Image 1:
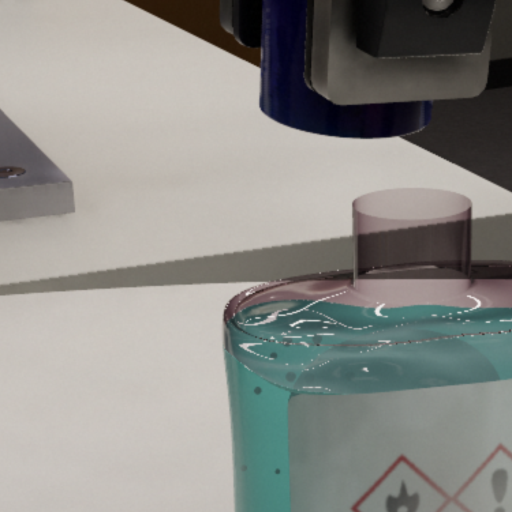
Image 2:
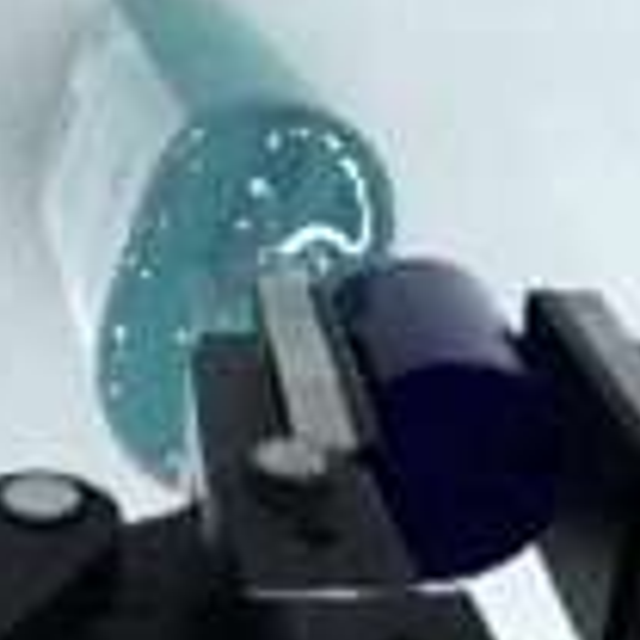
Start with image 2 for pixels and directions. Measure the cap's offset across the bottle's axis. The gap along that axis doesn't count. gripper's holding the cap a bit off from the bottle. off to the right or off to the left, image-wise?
to the right
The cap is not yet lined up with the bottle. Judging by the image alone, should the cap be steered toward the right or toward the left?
Toward the left
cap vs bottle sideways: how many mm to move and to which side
12 mm, left
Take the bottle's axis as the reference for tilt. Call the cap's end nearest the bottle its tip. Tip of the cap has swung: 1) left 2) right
2
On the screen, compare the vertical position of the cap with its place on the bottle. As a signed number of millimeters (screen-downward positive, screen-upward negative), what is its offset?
-3 mm
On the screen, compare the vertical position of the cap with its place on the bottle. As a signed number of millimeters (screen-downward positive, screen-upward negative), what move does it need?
+3 mm
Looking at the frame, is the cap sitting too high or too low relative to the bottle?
Too high
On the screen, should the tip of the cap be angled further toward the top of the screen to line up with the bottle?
No
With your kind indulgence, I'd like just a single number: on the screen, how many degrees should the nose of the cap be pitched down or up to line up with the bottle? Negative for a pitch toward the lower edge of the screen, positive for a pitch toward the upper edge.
-3°
